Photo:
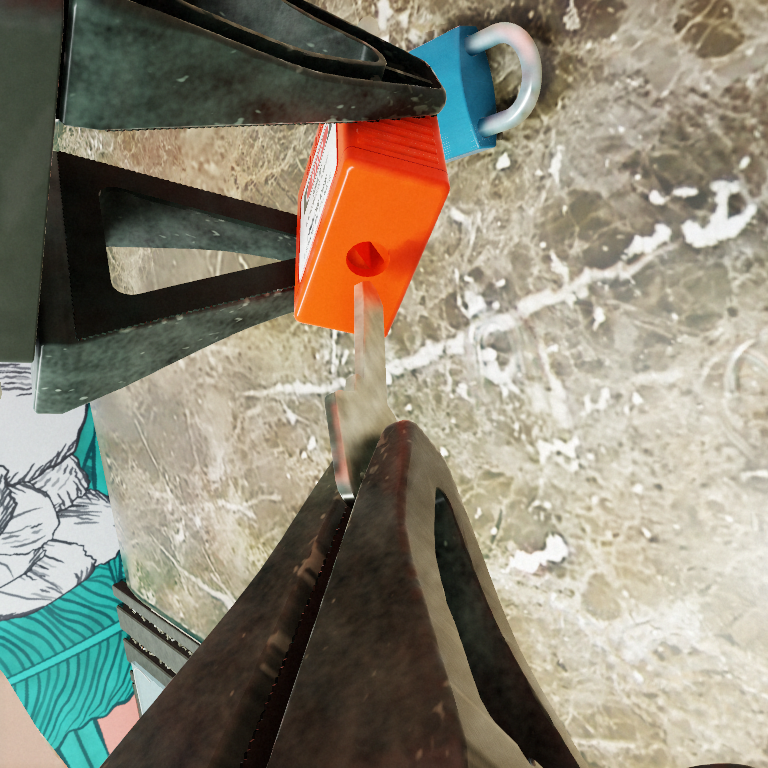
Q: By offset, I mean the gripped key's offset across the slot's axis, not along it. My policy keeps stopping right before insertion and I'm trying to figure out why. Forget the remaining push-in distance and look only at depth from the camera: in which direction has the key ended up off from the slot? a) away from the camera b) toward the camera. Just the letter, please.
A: a
